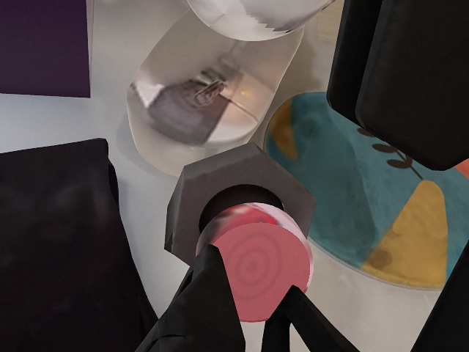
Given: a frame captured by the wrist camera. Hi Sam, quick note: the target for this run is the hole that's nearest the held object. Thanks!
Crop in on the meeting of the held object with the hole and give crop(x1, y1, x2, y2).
crop(150, 120, 360, 330)
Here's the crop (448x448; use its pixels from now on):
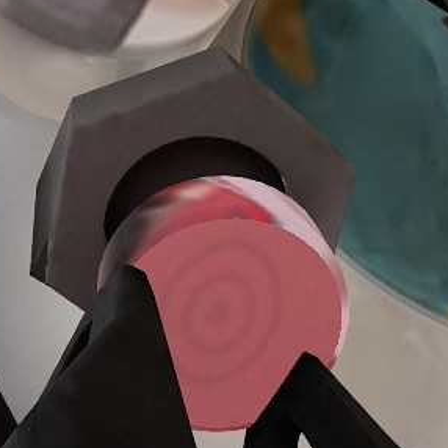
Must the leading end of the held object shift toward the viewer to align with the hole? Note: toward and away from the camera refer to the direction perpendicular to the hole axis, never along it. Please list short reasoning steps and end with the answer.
Leading end at [213, 281], hole at [200, 228]
Gap along the axis ≈ 40.3 mm
Pushed straight in, it lands at [191, 206]
Its miss has a component of 24.1 px toward the viewer
Scale that way ≈ 3.74 px/mm
Offset = 24.1 / 3.74 = 6.4 mm
=> no
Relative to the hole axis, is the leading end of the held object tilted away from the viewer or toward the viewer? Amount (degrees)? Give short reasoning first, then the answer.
If it were straight, the held object would be seen about 28° from end-on
It's seen about 28° from end-on
Its rear end leans 28 - 28 = 0°
=> 0 degrees
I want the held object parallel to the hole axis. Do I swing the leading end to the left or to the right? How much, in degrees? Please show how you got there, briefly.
Leading end at [213, 281]
10 mm back along its center line: [220, 305]
If it were straight, that would be at [220, 305]
The difference has a component of 0.0 px to the left
At about 5.2 px/mm, that's 0.0 / 5.2 = 0.0 mm
Its rear end leans asin(0.0 / 10) = 0° that way
=> 0 degrees
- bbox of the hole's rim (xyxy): [103, 136, 295, 315]
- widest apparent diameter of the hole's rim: 194 px
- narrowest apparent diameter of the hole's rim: 176 px
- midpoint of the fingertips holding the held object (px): [199, 322]
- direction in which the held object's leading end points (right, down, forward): [-0.10, -0.29, 0.95]
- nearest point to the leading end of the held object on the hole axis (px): [225, 307]
